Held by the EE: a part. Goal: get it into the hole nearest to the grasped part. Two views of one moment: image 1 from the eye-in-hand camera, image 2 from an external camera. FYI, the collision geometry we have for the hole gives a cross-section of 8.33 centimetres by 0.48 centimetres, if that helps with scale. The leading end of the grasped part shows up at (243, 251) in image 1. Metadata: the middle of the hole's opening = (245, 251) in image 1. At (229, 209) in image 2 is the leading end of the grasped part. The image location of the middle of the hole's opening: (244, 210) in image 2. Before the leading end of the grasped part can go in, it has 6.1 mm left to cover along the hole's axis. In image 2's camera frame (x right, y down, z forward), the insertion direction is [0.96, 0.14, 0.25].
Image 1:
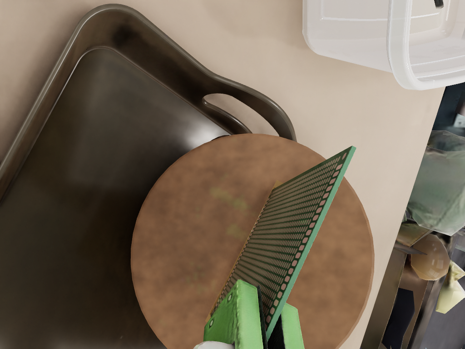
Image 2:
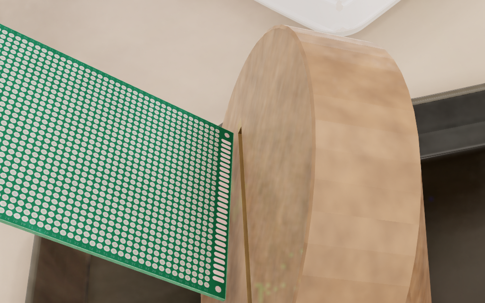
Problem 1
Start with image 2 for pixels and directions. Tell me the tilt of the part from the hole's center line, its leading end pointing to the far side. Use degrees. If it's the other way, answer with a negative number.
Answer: +11

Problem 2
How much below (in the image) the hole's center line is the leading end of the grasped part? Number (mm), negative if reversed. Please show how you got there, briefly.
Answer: Leading end at (229, 209), hole at (244, 210)
Gap along the axis ≈ 6.1 mm
Pushed straight in, it lands at (244, 211)
Its miss has a component of 0.5 px toward the bottom of the picture
Scale that way ≈ 2.58 px/mm
Offset = 0.5 / 2.58 = 0.2 mm
Answer: +0.2

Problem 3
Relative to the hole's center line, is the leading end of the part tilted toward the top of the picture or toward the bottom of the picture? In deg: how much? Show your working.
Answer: Leading end at (229, 209)
50 mm back along its center line: (111, 160)
If it were straight, that would be at (98, 192)
The difference has a component of 33.2 px toward the top of the picture
At about 2.75 px/mm, that's 33.2 / 2.75 = 12.1 mm
Its rear end leans asin(12.1 / 50) = 14° that way, so its leading end points toward the bottom of the picture
Answer: Down, 14°
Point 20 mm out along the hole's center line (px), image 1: (239, 250)
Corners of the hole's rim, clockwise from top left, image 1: (273, 186), (280, 190), (216, 318), (209, 314)
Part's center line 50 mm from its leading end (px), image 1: (258, 254)
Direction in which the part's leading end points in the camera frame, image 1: [-0.11, 0.15, 0.98]
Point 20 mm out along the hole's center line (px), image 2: (194, 204)
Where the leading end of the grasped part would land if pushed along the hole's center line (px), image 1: (245, 251)

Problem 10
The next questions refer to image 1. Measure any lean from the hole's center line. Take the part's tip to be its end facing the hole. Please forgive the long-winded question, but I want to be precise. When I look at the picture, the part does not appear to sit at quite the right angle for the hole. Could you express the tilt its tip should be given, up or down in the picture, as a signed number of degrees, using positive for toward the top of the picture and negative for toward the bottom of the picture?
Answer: -3°
